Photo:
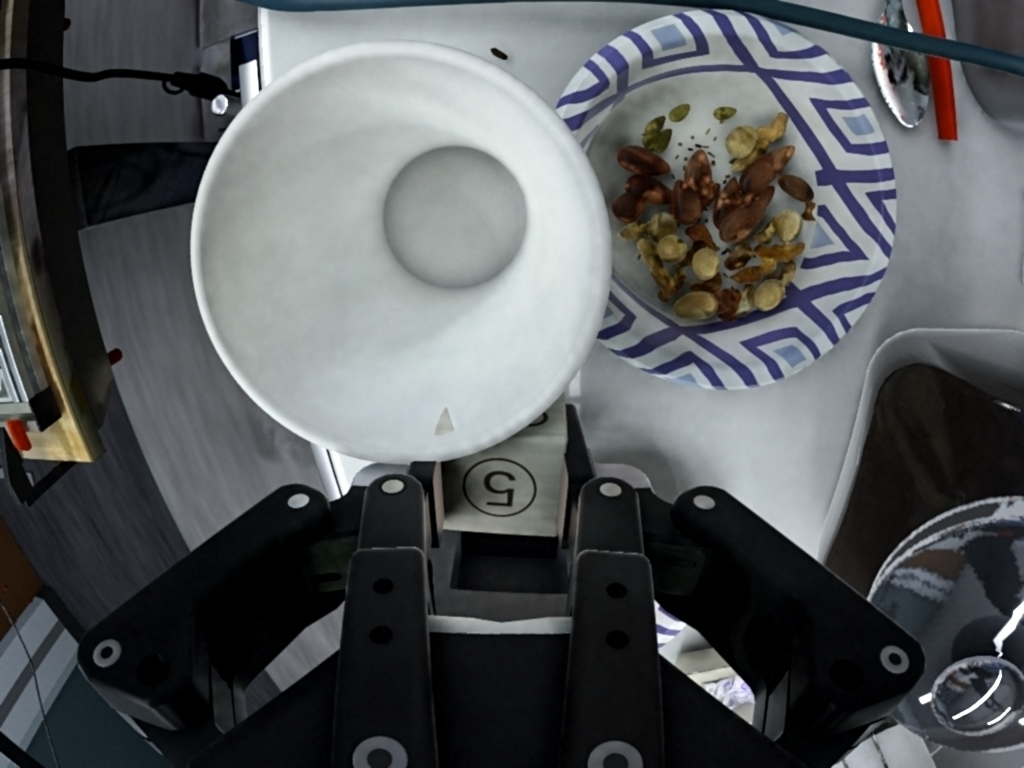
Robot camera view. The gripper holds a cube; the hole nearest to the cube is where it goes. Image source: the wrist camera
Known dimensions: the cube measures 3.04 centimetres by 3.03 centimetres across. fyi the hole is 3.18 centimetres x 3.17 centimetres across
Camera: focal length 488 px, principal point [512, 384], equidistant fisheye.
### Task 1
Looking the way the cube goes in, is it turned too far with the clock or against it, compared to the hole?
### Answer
With it
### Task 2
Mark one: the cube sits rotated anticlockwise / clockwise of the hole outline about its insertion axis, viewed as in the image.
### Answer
clockwise
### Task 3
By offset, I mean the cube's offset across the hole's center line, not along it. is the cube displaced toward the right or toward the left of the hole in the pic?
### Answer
toward the left
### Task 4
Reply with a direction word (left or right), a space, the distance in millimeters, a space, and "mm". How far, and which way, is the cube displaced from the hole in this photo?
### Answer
left 3.0 mm
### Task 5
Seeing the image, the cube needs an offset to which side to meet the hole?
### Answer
The right
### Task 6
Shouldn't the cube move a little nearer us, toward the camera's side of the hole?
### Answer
Yes
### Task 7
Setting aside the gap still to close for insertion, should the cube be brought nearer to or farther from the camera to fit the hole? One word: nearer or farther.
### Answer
nearer
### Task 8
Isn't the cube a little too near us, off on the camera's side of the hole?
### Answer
No
